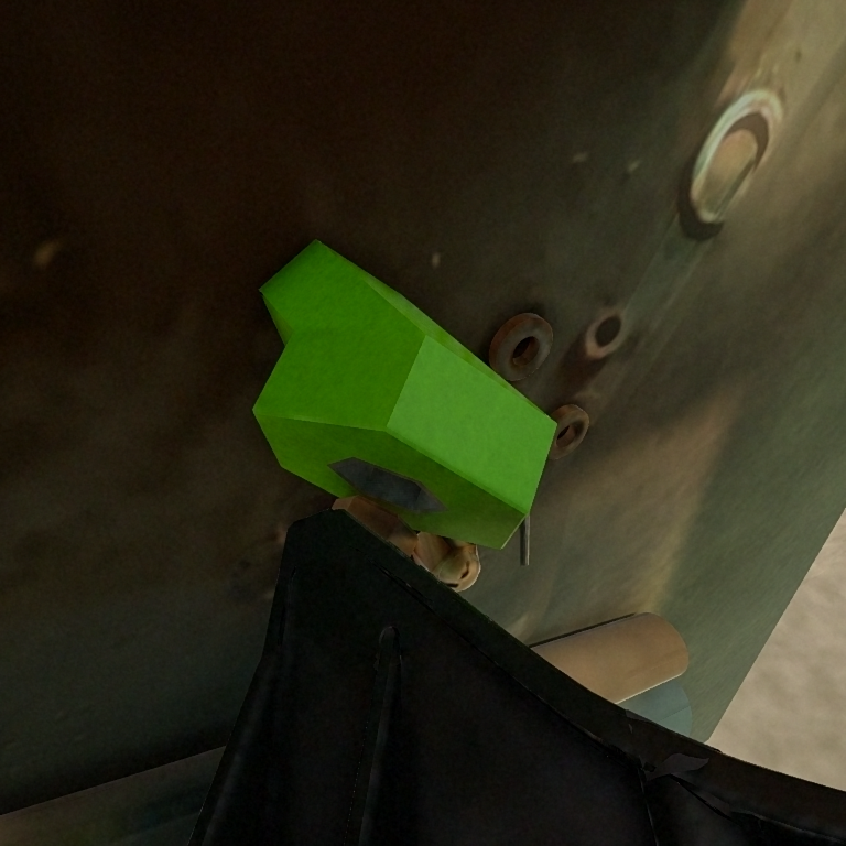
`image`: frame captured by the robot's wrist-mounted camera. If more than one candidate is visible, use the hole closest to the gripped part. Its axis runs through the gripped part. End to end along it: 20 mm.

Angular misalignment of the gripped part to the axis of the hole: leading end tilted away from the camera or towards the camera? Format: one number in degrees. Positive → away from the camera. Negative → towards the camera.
+1
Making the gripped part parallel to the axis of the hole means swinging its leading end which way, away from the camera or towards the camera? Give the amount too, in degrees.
1 degree towards
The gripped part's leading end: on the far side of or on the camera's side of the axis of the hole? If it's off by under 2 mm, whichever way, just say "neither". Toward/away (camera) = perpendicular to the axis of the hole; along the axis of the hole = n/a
far side
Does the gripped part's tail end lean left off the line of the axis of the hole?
yes
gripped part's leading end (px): x=379, y=514
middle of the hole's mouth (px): x=387, y=487
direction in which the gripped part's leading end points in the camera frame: [0.43, -0.82, 0.38]
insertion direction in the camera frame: [0.35, -0.86, 0.37]
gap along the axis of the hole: 2.5 mm
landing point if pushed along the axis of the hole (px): x=384, y=503
